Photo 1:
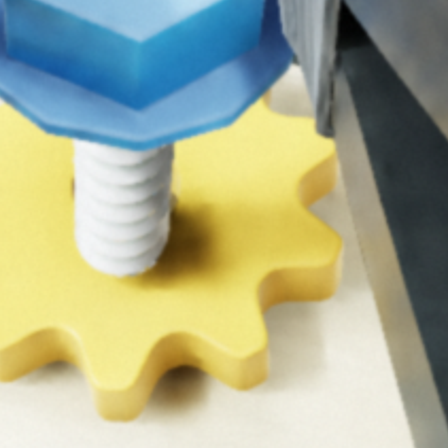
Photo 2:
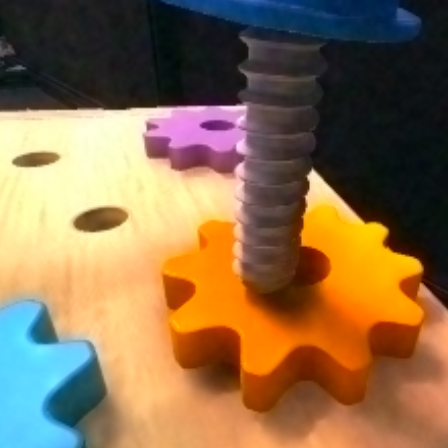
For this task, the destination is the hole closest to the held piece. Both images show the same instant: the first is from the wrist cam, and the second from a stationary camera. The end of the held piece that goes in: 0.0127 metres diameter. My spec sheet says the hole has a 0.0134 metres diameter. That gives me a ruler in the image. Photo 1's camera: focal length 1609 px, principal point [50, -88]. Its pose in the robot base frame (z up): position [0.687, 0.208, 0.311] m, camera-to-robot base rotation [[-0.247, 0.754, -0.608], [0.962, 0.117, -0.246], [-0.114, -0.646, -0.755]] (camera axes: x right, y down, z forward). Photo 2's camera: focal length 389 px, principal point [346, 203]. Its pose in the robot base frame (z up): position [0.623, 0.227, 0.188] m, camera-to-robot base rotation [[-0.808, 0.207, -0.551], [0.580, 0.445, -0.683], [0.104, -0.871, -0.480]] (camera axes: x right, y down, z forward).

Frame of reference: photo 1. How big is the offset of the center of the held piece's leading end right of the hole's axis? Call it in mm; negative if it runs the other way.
-1
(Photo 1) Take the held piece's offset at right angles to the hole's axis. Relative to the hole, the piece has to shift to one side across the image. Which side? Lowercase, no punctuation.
right
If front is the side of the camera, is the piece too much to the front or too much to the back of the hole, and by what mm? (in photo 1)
Too much to the front, 8 mm.
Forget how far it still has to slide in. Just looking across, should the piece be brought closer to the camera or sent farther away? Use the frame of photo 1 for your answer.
farther away
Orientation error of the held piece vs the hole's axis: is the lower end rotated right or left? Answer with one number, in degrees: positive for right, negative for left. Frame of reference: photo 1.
-5
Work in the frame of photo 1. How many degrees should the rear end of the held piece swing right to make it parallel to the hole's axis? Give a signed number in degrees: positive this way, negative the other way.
-5
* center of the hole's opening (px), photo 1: [126, 184]
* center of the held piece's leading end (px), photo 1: [121, 235]
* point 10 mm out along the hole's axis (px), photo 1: [119, 141]
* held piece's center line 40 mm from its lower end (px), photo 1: [127, 39]
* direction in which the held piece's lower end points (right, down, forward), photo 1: [0.02, 0.65, 0.76]
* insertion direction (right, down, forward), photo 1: [0.11, 0.65, 0.75]
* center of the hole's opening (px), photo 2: [299, 264]
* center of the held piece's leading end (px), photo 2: [267, 273]
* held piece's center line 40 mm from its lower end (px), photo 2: [287, 61]
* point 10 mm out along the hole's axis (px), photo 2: [301, 223]
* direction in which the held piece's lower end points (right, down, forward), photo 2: [-0.17, 0.83, 0.53]
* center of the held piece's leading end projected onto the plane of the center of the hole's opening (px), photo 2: [267, 279]
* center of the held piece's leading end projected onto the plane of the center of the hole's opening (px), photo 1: [123, 242]
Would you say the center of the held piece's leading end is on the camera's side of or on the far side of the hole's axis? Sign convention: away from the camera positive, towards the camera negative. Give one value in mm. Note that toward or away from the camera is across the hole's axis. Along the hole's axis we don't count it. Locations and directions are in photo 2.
-5
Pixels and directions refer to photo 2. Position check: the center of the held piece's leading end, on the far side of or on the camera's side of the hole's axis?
camera's side
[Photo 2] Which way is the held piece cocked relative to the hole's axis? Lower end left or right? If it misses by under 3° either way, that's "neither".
left
